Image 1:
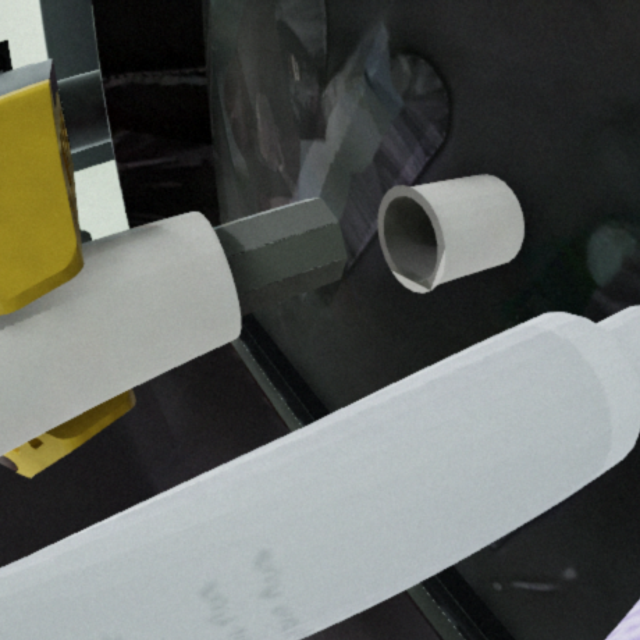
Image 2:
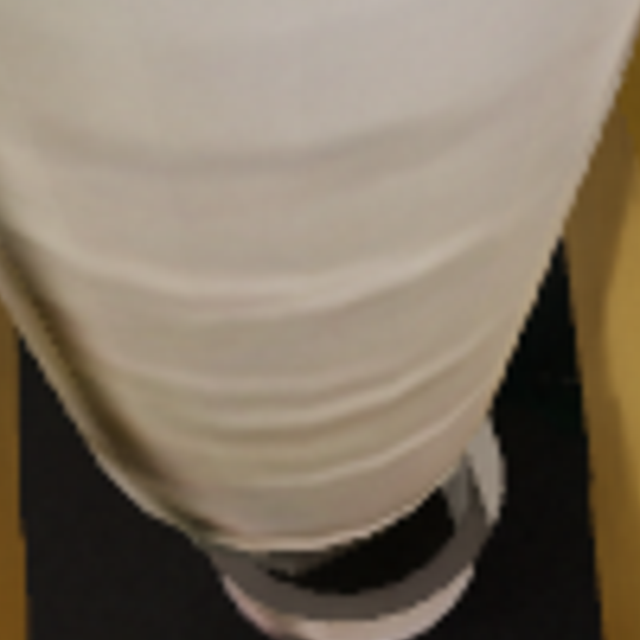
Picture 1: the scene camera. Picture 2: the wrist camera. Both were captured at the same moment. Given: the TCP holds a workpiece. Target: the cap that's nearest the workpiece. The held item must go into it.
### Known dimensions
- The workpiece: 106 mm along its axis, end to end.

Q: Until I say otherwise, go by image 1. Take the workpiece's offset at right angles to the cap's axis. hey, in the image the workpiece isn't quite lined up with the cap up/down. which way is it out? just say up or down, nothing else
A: up
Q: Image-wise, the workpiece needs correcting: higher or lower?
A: Lower
